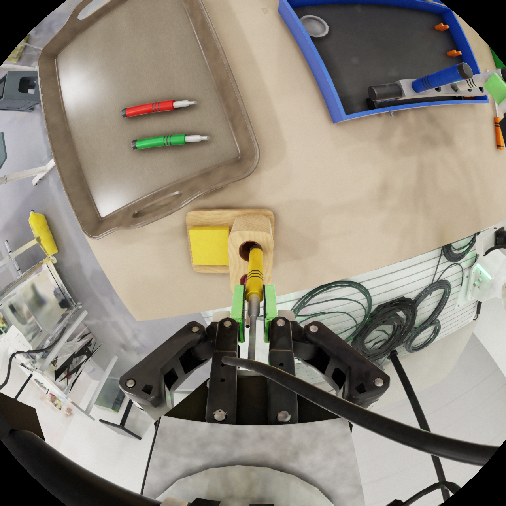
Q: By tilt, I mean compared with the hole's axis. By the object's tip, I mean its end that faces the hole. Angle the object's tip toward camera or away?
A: away
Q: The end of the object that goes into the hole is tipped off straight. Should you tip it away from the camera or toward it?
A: away
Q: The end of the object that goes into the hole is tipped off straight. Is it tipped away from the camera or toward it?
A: toward
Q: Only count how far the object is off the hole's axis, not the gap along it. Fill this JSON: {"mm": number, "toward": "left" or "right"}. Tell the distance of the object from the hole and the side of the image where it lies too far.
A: {"mm": 6.3, "toward": "right"}
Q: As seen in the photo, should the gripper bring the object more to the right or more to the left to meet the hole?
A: It should bring it more to the left.
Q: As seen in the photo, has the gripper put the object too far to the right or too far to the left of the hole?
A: It has put it too far to the right.
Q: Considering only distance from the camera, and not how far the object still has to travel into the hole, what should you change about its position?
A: Move it farther from the camera
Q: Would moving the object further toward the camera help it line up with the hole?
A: No
